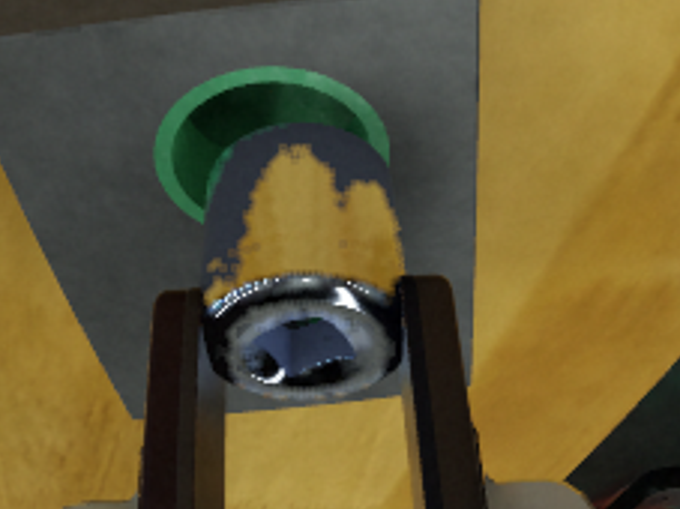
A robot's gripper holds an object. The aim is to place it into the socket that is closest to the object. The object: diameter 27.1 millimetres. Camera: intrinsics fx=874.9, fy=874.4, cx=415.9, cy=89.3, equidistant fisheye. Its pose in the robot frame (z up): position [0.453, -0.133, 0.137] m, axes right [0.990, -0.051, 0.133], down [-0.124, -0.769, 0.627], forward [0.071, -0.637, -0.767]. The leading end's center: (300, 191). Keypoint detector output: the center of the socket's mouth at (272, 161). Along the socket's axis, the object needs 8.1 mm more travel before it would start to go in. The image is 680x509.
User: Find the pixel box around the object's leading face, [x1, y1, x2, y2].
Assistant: [207, 120, 392, 251]
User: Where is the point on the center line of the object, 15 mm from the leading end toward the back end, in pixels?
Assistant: (302, 270)
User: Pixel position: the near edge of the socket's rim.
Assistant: (268, 81)
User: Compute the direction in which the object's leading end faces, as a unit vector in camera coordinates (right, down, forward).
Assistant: [-0.11, -0.63, 0.77]
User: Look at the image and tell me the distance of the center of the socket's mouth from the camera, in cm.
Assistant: 13.4 cm
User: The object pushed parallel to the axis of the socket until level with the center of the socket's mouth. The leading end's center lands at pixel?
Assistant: (298, 153)
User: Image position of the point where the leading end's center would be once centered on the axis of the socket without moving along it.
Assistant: (272, 199)
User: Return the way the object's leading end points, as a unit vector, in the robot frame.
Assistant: [0.02, -0.01, -1.00]
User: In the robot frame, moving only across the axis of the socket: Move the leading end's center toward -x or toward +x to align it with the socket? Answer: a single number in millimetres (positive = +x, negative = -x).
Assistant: -4.2
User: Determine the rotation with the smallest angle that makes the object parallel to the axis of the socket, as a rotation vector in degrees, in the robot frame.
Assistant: [0, 1, 0]
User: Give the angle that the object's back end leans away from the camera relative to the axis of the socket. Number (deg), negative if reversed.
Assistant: 0
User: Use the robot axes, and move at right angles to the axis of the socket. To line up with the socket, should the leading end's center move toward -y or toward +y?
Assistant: -y
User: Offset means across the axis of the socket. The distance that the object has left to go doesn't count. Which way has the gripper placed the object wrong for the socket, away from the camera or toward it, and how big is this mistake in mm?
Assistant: Toward the camera, 1.5 mm.
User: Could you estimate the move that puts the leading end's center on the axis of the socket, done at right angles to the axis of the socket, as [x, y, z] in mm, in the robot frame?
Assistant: [-4.2, -1.0, 0.0]
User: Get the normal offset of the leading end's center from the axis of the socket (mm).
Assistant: 4.4 mm
